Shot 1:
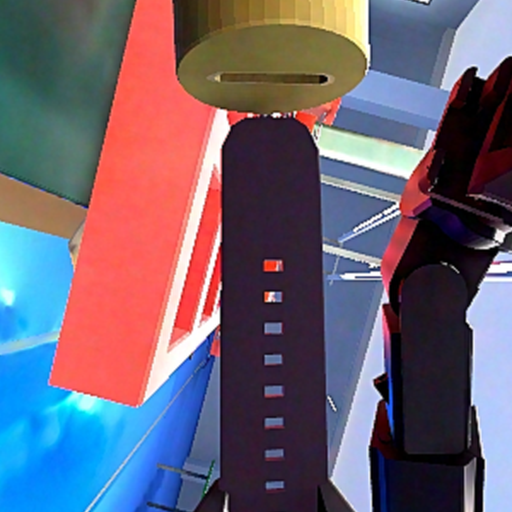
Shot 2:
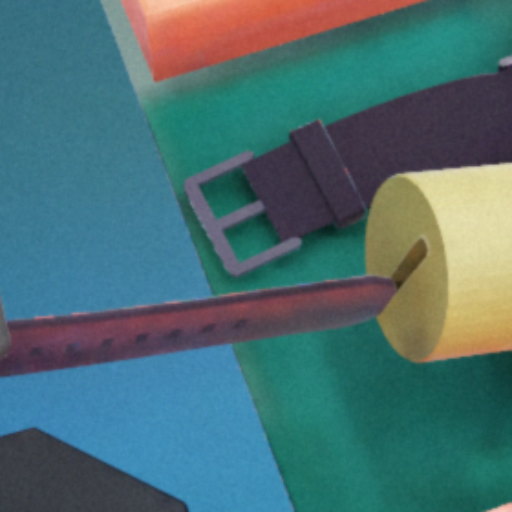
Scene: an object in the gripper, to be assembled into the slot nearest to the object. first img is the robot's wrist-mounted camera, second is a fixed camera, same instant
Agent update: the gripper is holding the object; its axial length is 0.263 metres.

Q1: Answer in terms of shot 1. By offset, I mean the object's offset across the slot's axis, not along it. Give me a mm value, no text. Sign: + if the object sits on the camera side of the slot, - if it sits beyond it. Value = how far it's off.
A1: -5.6

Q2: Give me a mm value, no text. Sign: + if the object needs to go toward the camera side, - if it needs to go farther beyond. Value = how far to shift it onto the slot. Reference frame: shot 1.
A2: 5.6

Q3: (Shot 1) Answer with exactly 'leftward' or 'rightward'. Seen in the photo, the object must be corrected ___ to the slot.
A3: rightward

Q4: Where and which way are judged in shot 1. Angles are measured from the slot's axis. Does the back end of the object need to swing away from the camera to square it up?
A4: Yes

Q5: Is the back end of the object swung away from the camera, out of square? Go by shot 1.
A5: No

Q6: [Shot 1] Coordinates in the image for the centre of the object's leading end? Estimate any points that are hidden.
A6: (269,118)

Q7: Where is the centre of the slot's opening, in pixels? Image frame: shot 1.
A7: (272,78)

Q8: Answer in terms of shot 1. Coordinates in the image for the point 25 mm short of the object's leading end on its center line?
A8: (273,240)

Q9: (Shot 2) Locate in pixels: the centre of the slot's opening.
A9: (404,268)

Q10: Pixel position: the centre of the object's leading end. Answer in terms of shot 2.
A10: (386,298)

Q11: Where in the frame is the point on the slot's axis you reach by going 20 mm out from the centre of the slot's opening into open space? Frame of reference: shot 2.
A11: (310,280)

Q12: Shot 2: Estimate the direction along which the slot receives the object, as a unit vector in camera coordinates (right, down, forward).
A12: [0.92, -0.11, 0.38]

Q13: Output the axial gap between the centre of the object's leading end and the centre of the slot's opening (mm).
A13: 5.6 mm

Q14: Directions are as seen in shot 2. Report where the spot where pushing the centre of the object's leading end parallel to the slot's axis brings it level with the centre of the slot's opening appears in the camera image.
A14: (413,294)

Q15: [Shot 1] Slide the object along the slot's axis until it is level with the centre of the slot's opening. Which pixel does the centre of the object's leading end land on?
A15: (268,90)
